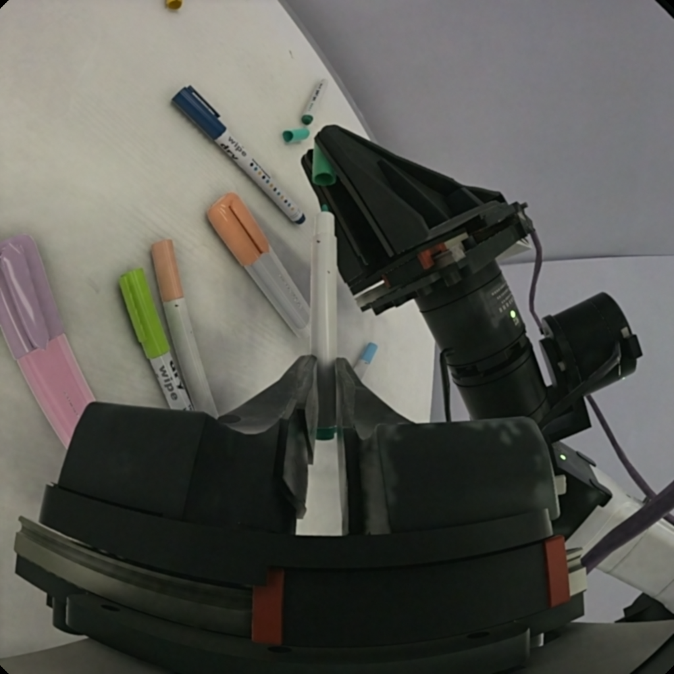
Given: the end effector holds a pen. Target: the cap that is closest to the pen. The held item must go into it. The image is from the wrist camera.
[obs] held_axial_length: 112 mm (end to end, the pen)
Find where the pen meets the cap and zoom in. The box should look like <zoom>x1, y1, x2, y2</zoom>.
<zoom>270, 160, 400, 290</zoom>
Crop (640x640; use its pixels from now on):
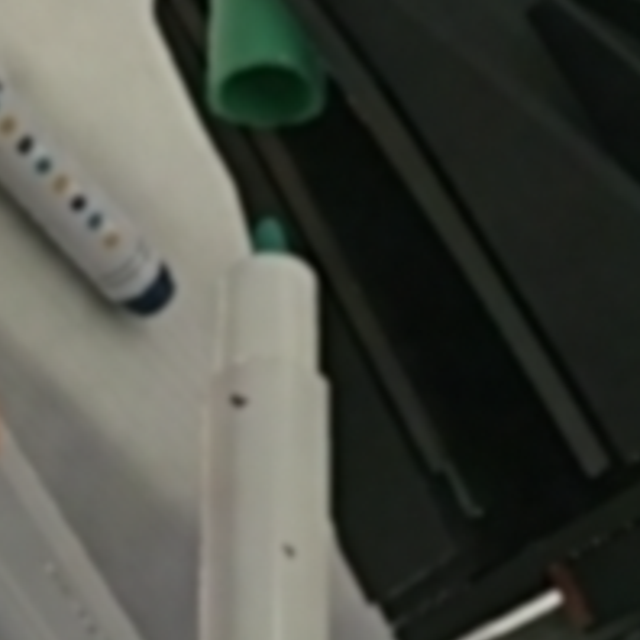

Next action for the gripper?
Tilt the pen's back end 5° toward the camera, pivoting on its leading end. Shift the pen 0.33 cm toward the camera. Then push it straight in.
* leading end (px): (268, 220)
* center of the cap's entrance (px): (266, 94)
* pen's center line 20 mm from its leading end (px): (266, 397)
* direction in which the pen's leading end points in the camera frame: [0.00, -0.99, 0.11]
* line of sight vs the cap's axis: 51°
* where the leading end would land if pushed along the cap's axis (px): (269, 113)
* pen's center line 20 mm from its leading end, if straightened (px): (267, 389)
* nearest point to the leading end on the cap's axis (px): (265, 202)
